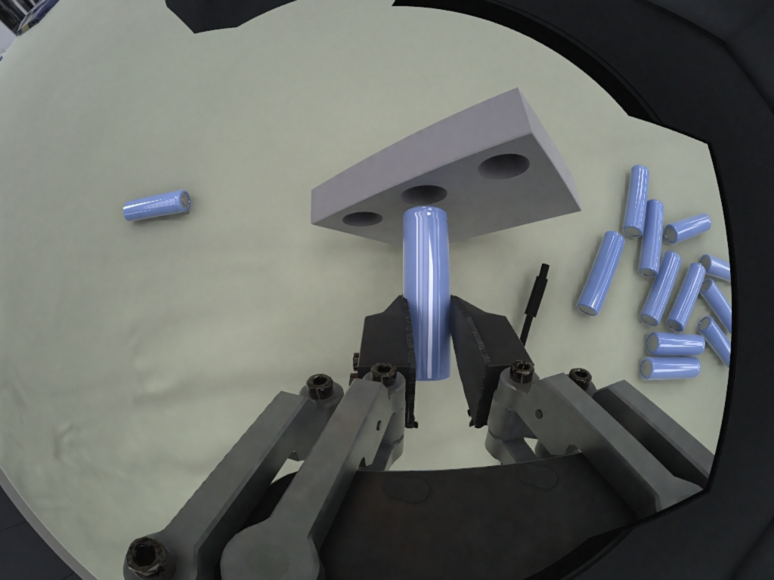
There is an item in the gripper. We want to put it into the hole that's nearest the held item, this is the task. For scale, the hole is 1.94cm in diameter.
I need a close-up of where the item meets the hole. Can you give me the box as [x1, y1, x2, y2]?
[270, 150, 500, 380]
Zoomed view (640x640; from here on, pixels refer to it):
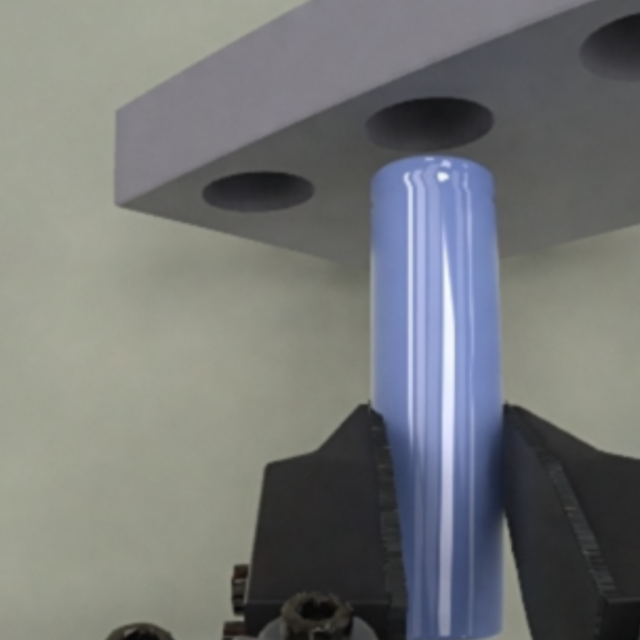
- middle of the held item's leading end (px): (432, 176)
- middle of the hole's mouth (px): (429, 126)
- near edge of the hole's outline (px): (426, 97)
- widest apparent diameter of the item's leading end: 123 px
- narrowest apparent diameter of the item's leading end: 46 px
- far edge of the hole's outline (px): (431, 151)
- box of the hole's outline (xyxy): [363, 97, 494, 152]
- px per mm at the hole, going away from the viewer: 2.8
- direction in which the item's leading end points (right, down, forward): [0.01, -0.99, 0.15]
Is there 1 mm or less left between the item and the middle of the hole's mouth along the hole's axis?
no
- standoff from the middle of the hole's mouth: 8 mm
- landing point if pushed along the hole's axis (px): (427, 127)
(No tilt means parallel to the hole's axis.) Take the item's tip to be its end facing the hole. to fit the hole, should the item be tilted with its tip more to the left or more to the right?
left
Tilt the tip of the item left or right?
Left
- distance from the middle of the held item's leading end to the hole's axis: 0 mm
